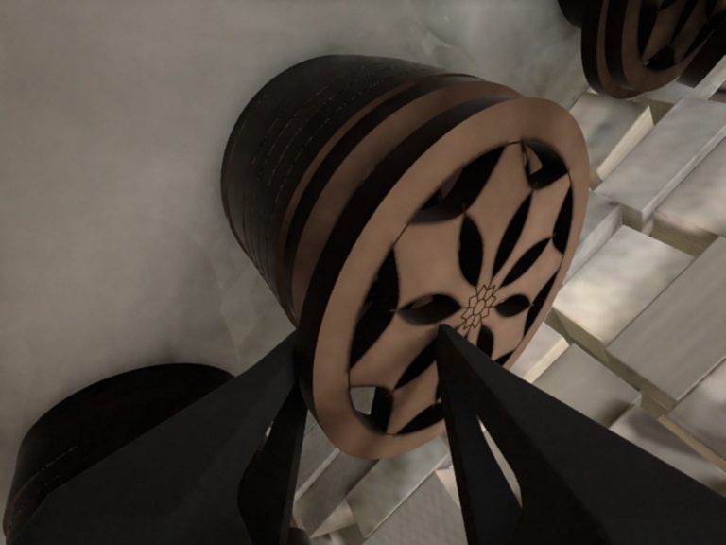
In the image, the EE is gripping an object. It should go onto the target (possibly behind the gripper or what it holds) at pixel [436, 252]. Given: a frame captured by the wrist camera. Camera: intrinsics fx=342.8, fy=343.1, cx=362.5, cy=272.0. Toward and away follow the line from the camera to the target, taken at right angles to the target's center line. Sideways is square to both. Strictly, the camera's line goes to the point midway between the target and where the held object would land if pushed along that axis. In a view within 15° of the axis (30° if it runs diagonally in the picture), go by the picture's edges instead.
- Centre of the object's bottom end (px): [458, 294]
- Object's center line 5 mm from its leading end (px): [468, 301]
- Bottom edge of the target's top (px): [342, 361]
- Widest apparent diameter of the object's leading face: 384 px
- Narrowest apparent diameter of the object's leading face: 207 px
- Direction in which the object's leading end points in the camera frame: [-0.58, -0.42, 0.70]
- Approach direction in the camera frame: [-0.50, -0.55, 0.67]
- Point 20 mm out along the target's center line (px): [467, 277]
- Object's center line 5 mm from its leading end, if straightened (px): [467, 302]
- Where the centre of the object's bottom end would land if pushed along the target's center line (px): [415, 258]
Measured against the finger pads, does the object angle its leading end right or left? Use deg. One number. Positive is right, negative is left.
-36
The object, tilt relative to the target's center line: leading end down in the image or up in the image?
Down
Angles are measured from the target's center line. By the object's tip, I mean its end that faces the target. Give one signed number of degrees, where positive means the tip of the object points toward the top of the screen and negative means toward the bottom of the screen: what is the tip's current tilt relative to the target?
-9
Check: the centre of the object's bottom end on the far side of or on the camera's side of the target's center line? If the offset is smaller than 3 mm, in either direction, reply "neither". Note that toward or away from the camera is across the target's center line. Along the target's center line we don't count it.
Camera's side
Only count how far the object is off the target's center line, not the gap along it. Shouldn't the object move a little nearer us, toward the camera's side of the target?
No
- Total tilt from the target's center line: 9°
